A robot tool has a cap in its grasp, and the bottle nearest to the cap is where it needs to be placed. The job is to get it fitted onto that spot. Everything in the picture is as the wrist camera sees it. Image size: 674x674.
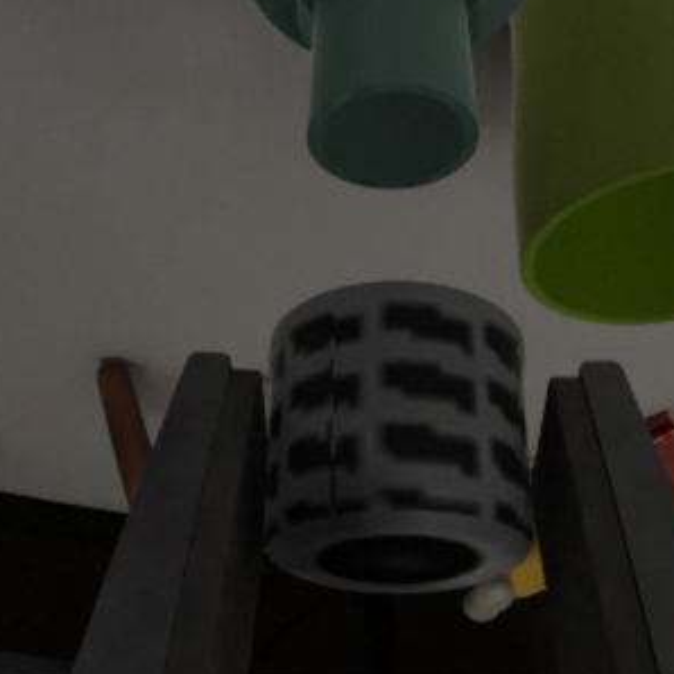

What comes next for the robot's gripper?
Swing the cap's back end 8° away from the camera, pivoting on its leading end. Shift the cap 6.8 mm toward the camera. Then guide it straight on.

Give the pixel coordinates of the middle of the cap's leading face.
(397, 355)

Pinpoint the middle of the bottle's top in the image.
(392, 140)

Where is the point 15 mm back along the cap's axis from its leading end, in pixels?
(398, 483)

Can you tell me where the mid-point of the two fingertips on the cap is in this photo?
(403, 434)

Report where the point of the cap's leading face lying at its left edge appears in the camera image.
(270, 355)

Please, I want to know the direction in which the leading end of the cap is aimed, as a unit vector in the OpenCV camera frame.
[-0.02, -0.72, 0.69]

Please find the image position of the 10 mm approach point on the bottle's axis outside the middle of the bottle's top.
(394, 212)

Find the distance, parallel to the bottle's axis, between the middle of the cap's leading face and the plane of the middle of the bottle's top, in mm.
24.0 mm

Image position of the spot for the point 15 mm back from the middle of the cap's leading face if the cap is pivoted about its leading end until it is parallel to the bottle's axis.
(400, 490)

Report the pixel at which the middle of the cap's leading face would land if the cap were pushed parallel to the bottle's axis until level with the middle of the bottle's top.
(393, 174)
